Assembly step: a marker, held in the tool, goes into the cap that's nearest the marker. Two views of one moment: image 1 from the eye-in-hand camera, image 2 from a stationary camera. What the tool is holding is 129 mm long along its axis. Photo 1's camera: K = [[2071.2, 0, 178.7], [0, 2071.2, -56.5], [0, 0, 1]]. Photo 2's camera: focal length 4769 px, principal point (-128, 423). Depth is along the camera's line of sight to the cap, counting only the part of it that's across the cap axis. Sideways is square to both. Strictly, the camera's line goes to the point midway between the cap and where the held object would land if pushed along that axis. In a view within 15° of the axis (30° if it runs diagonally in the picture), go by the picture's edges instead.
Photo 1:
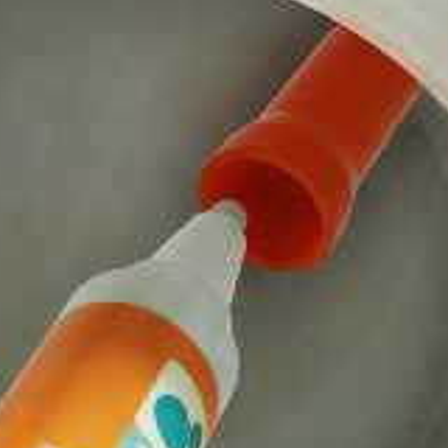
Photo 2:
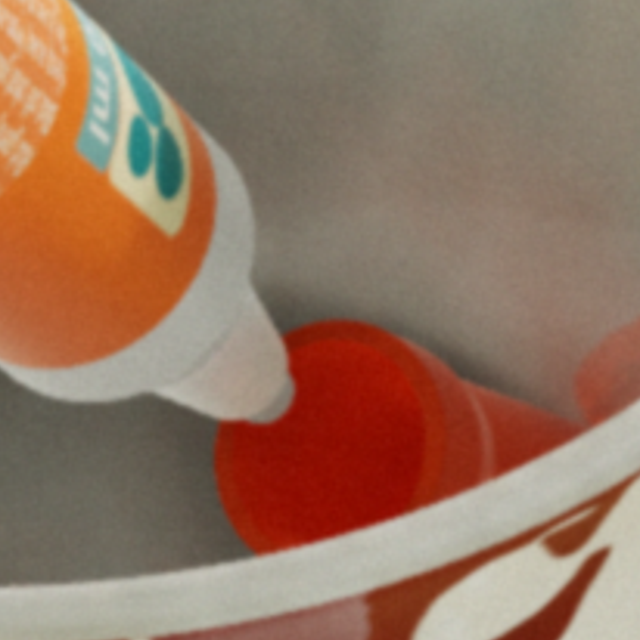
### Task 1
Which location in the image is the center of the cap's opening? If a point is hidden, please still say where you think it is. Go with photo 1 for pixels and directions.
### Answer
(264, 211)

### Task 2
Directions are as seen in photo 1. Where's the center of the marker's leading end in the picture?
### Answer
(231, 212)

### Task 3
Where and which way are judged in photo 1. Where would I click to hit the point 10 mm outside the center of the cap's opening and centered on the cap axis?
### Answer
(220, 271)

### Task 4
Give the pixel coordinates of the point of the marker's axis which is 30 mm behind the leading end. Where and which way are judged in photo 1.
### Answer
(130, 381)

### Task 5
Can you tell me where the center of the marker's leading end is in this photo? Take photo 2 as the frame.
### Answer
(269, 397)

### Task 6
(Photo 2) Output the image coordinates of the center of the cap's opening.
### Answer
(327, 448)

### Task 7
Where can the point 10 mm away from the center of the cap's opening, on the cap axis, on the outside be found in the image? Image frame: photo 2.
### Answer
(241, 424)

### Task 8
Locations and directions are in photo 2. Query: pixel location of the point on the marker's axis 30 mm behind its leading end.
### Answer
(71, 222)

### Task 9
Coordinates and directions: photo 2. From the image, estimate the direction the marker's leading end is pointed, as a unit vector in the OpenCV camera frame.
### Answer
[0.42, 0.30, 0.86]

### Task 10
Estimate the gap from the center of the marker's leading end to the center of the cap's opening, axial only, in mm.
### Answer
4.2 mm

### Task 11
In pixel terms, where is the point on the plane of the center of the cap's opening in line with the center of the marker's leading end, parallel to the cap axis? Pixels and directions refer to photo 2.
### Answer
(304, 408)

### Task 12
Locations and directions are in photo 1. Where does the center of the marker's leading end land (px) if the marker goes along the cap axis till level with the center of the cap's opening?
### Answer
(250, 188)

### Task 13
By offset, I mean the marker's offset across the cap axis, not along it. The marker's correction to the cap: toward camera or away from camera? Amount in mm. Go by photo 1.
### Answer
Away from camera, 1.4 mm.

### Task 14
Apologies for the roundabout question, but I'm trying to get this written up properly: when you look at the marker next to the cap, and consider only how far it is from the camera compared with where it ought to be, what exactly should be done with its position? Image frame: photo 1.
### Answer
Move it farther from the camera

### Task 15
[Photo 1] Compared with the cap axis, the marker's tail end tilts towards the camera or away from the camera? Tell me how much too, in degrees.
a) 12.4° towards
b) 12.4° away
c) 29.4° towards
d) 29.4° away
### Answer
a

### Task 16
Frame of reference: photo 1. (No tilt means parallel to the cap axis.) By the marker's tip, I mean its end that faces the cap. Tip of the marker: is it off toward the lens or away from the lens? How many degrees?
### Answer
Away from the lens, 12.4°

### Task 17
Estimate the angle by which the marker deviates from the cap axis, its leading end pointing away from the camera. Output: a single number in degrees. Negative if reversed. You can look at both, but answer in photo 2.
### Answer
6.1

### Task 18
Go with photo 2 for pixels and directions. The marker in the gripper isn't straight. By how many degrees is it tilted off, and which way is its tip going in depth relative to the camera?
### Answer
6.1°, tip away from the camera
